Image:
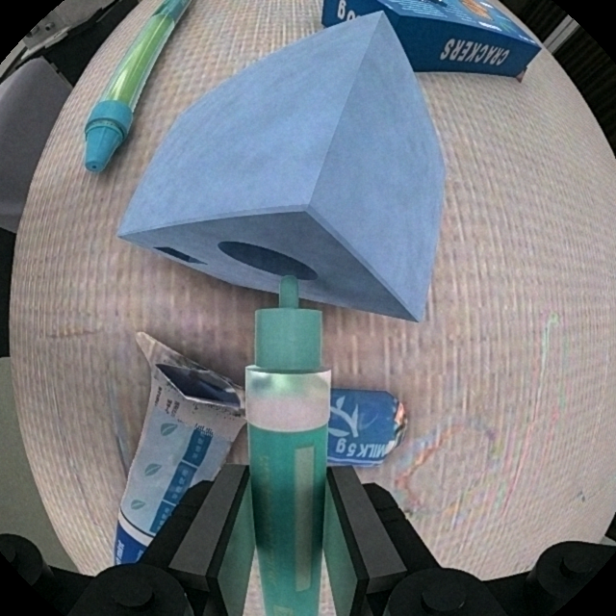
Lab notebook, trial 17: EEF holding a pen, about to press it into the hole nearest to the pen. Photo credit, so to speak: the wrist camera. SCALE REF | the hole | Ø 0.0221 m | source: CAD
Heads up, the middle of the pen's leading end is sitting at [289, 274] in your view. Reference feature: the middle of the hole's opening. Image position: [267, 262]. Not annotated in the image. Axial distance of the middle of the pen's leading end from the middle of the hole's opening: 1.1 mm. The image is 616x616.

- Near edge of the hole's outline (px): [268, 248]
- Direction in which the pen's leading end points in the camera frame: [0.01, -0.99, 0.10]
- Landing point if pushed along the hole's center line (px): [291, 269]
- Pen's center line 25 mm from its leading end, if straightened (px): [255, 389]
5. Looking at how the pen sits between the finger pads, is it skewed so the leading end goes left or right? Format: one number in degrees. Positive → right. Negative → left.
0
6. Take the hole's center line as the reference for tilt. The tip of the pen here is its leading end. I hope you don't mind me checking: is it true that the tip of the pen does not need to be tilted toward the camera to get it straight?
No
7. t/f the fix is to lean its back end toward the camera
false
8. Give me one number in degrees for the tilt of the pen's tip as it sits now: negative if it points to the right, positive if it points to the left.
+16°
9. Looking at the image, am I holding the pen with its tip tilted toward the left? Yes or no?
Yes
